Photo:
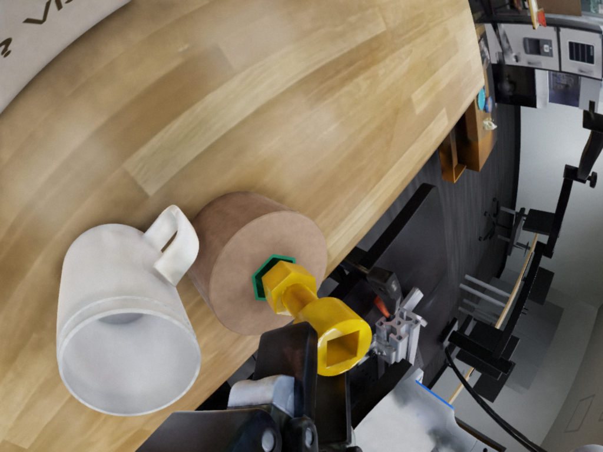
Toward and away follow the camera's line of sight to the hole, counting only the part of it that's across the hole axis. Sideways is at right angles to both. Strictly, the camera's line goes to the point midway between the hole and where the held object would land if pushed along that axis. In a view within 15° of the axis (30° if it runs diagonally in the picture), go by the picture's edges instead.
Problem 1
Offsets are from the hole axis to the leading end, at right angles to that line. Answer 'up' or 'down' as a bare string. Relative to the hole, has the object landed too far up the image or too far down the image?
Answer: up
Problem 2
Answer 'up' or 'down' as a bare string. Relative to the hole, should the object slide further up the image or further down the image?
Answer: down
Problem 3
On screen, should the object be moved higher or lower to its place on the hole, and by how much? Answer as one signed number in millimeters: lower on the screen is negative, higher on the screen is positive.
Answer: -1.5 mm
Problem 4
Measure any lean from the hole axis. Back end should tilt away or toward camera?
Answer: away
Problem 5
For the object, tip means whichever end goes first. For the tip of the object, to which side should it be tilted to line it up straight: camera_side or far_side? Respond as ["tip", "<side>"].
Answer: ["tip", "camera_side"]
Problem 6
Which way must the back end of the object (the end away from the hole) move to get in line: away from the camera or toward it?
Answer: Away from the camera
